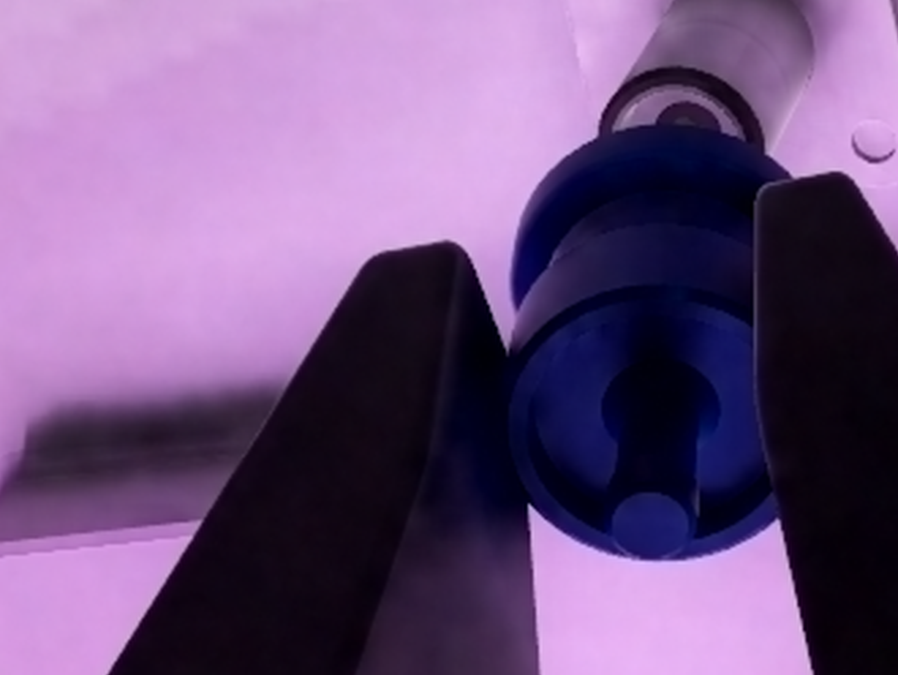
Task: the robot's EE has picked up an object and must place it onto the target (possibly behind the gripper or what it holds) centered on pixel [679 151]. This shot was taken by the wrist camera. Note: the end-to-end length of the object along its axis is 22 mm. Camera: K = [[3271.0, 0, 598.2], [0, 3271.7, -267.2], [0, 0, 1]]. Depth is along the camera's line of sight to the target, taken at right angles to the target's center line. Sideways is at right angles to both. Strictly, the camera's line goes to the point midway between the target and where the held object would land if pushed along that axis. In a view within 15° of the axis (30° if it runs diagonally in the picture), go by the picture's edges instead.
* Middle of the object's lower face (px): [671, 256]
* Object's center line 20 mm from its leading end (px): [654, 495]
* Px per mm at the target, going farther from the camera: 18.7
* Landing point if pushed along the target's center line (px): [705, 191]

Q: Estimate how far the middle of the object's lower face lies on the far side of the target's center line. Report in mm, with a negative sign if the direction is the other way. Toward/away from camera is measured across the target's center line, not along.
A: +1.1

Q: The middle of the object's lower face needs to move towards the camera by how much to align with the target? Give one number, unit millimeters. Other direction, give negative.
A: +1.1

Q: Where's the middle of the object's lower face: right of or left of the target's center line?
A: Right

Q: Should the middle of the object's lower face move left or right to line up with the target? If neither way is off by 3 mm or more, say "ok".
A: ok

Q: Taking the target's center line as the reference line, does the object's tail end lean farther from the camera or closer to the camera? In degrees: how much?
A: Farther, 0.4°

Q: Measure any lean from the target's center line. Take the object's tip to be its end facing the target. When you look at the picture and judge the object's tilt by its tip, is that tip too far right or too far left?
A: The tip is too far left.

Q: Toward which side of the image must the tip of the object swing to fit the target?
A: Right
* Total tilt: 11.3°
